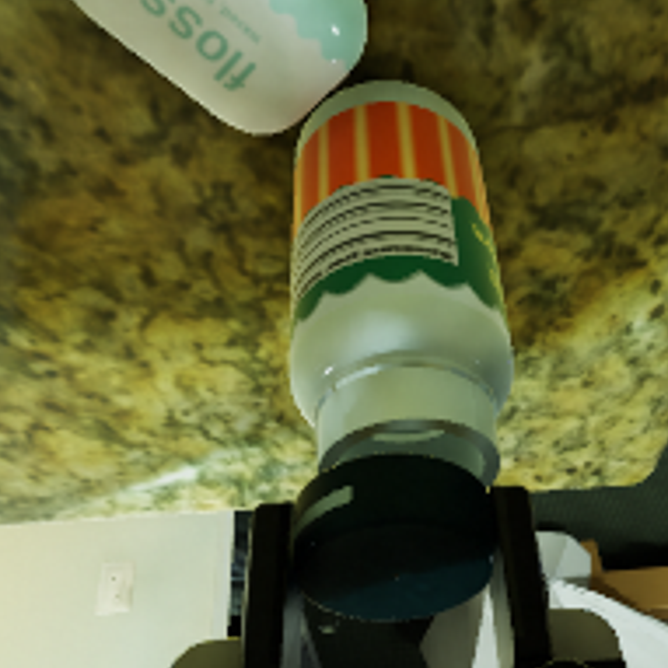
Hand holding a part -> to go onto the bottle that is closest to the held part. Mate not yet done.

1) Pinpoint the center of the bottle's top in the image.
(410, 472)

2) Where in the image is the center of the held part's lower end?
(393, 514)

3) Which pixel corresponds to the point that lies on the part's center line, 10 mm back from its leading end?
(395, 556)

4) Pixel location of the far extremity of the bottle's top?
(412, 517)

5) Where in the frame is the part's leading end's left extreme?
(293, 521)

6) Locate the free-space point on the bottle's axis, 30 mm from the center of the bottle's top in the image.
(421, 607)

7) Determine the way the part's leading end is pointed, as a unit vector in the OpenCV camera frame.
[-0.09, -0.78, 0.62]

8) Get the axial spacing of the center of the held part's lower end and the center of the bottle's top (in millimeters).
8.4

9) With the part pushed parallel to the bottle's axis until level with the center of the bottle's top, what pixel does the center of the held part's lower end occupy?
(391, 479)

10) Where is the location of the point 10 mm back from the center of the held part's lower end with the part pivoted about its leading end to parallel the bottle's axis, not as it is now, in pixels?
(396, 558)

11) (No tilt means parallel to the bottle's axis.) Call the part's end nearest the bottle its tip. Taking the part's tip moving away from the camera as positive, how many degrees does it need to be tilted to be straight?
-5.8°

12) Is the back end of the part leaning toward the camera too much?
Yes

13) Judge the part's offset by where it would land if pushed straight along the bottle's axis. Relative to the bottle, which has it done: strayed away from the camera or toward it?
away

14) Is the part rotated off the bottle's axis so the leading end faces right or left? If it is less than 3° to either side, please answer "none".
none

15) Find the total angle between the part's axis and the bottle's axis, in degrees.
5.9
